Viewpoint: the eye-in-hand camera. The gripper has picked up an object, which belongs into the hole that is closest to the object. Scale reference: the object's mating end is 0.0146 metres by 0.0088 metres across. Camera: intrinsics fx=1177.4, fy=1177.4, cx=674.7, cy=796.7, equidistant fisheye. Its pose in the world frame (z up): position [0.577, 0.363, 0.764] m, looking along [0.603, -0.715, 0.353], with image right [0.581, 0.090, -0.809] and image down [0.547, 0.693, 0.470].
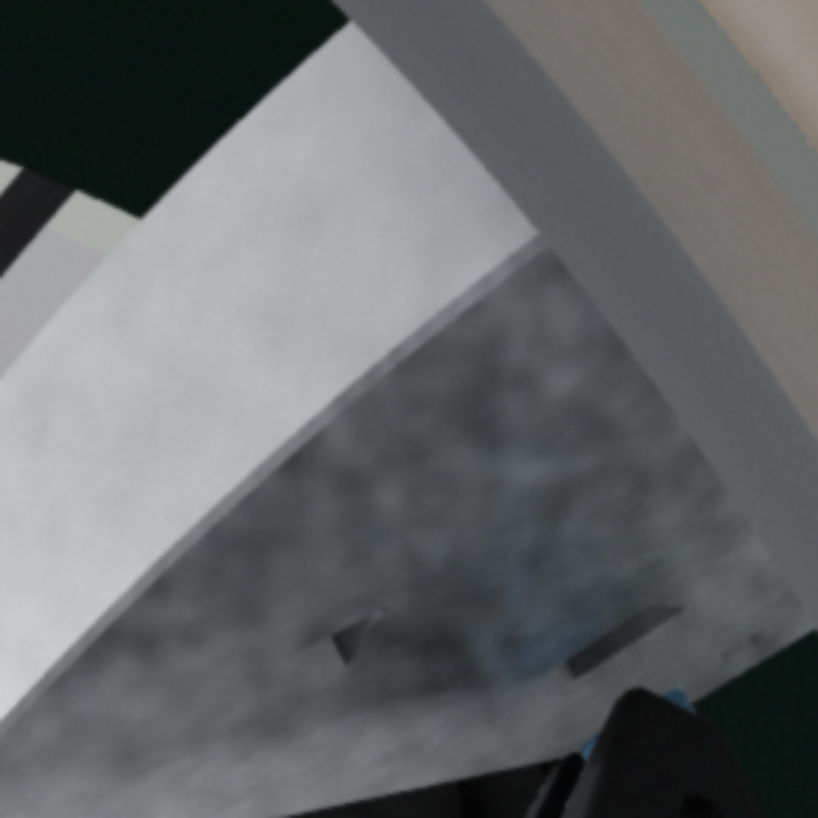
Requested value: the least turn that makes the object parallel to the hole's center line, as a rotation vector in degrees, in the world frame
[0, 0, -1]

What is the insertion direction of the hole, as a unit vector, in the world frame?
[-0.72, -0.70, 0.00]

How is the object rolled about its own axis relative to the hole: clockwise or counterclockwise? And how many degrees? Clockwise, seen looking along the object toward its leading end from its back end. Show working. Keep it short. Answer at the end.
Across its leading end, its midline runs from (600, 725) to (649, 707)
Matched to the hole, that would run from (611, 717) to (638, 715)
So it's rolled about 27° counterclockwise
So: counterclockwise, 27°

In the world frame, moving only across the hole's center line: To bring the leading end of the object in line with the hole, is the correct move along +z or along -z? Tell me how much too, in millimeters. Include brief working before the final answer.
Move right ≈ 2.6 mm, along [0.24, -0.25, -0.94]
Move to the far side ≈ -0.6 mm, along [0.65, -0.67, 0.35]
z: 2.6 × -0.94 + -0.6 × 0.35 = -2.7 mm
So: -z, 2.7 mm

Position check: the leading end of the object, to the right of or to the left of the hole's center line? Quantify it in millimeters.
left, 2.6 mm

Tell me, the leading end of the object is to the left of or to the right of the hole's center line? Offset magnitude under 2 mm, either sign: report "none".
left

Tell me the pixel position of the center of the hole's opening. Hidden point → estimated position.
(609, 644)

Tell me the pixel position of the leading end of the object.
(625, 716)

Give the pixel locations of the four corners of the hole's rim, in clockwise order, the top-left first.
(531, 683), (650, 605), (686, 608), (574, 680)

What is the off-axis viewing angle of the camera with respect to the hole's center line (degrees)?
78°

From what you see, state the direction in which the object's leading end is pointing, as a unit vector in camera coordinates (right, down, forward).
[-0.48, -0.87, 0.08]

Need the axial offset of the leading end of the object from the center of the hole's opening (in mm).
9.0 mm

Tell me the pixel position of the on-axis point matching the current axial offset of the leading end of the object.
(643, 705)

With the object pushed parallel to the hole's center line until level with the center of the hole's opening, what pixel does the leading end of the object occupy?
(592, 655)
